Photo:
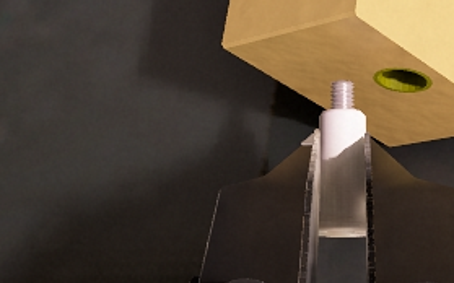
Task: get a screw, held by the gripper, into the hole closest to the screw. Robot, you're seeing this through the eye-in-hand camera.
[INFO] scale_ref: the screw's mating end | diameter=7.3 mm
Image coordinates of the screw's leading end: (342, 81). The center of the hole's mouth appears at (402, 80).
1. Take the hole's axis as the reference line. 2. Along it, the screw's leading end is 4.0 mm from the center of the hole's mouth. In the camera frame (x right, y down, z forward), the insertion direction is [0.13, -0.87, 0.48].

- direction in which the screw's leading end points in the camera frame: [0.01, -0.95, 0.32]
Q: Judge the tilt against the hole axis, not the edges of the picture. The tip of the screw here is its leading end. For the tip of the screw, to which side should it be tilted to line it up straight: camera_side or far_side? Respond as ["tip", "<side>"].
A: ["tip", "far_side"]
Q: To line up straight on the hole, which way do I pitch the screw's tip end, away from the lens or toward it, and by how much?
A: Away from the lens, 11°
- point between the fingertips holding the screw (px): (342, 139)
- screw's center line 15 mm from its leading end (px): (342, 177)
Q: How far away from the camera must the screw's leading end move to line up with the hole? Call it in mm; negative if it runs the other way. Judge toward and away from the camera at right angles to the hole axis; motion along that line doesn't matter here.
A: 5.7
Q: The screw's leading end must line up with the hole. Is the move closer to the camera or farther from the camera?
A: farther
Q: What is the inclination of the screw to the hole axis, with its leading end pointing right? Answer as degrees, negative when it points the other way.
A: -7
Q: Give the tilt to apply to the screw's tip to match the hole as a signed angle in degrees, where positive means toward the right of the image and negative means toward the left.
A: +7°
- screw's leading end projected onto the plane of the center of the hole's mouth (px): (345, 58)
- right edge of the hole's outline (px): (427, 83)
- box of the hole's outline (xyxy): [377, 69, 427, 90]
